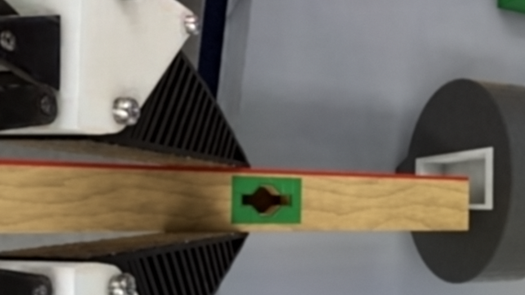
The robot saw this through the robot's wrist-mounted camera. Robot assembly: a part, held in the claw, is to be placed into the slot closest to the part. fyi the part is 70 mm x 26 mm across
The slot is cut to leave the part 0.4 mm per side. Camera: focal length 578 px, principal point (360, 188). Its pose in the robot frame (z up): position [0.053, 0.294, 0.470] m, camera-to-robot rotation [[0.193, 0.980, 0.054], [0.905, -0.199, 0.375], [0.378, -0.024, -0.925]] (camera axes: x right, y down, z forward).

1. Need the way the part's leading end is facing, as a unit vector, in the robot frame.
[0.22, 0.97, -0.02]
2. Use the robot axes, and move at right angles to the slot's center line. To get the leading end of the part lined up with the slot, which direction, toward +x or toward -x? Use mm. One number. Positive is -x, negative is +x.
12
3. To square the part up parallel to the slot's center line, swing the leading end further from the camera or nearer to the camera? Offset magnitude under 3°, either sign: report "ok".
ok
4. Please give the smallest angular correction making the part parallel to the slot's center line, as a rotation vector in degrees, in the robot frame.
[1, 0, 0]
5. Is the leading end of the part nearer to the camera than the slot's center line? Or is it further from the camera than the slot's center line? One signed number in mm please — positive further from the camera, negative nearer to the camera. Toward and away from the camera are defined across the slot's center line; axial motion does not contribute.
-10
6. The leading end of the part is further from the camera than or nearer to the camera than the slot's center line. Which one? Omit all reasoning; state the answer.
Nearer
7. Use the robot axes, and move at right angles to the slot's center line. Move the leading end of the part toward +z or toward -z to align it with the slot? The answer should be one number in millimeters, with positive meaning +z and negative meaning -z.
-10
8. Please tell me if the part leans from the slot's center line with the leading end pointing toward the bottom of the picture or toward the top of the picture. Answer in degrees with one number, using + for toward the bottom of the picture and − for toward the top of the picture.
0
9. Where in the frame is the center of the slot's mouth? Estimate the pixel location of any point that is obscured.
(449, 181)
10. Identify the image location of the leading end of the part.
(432, 202)
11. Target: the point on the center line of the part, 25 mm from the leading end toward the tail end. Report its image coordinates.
(390, 201)
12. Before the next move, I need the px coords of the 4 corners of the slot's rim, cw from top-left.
(420, 161), (485, 152), (485, 204), (419, 204)
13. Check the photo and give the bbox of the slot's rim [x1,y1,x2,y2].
[419, 152, 485, 204]
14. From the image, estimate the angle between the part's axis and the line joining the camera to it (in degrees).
60
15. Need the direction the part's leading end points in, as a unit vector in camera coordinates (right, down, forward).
[0.92, 0.02, 0.40]
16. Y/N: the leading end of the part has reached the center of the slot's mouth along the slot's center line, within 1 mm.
No
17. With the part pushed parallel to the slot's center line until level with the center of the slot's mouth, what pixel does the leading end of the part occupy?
(458, 203)
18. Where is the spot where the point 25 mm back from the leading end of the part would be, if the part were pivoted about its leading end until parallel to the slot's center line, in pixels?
(390, 201)
